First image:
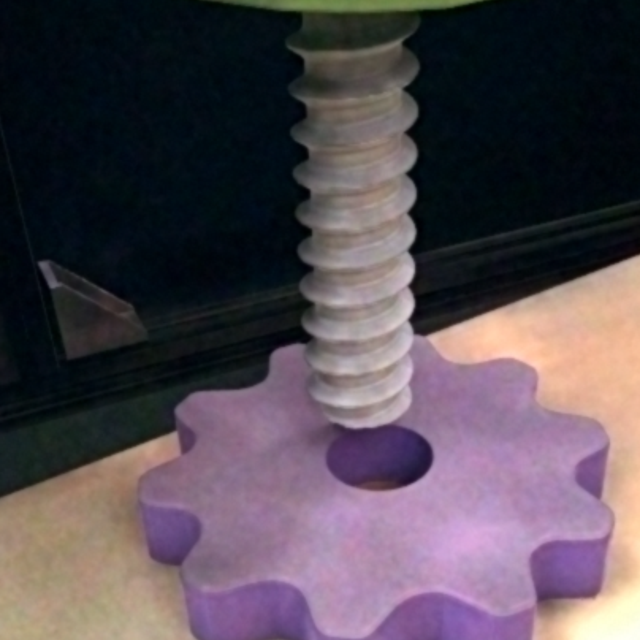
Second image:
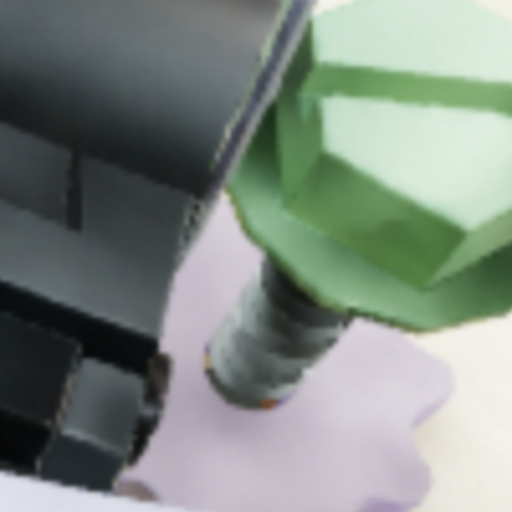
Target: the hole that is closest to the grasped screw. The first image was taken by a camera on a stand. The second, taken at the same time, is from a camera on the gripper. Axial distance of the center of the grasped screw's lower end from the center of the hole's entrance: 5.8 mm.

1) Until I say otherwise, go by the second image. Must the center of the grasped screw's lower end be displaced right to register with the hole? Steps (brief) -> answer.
Bottom at (250, 359), hole at (252, 365)
Gap along the axis ≈ 5.8 mm
Pushed straight in, it lands at (236, 378)
Its miss has a component of 15.9 px left
Scale that way ≈ 8.1 px/mm
Offset = 15.9 / 8.1 = 2.0 mm
Final answer: Yes
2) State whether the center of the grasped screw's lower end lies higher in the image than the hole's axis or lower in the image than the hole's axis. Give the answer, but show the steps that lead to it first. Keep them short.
Bottom at (250, 359), hole at (252, 365)
Gap along the axis ≈ 5.8 mm
Pushed straight in, it lands at (236, 378)
Its miss has a component of 15.1 px toward the bottom of the picture
Scale that way ≈ 7.45 px/mm
Offset = 15.1 / 7.45 = 2.0 mm
Final answer: Lower
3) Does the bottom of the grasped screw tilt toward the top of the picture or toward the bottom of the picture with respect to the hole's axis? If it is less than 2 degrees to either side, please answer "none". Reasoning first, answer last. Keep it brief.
Bottom at (250, 359)
50 mm back along its center line: (408, 139)
If it were straight, that would be at (410, 146)
The difference has a component of 6.8 px toward the top of the picture
At about 9.21 px/mm, that's 6.8 / 9.21 = 0.7 mm
Its rear end leans asin(0.7 / 50) = 1° that way, so its bottom points toward the bottom of the picture
Final answer: none
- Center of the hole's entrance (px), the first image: (379, 455)
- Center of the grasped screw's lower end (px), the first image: (363, 401)
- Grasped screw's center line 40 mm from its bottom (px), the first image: (357, 26)
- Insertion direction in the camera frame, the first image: [0.00, 0.80, 0.60]
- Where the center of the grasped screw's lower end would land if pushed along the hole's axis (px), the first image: (364, 442)
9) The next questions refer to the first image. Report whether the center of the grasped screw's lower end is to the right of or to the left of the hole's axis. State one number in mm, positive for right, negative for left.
-1.6
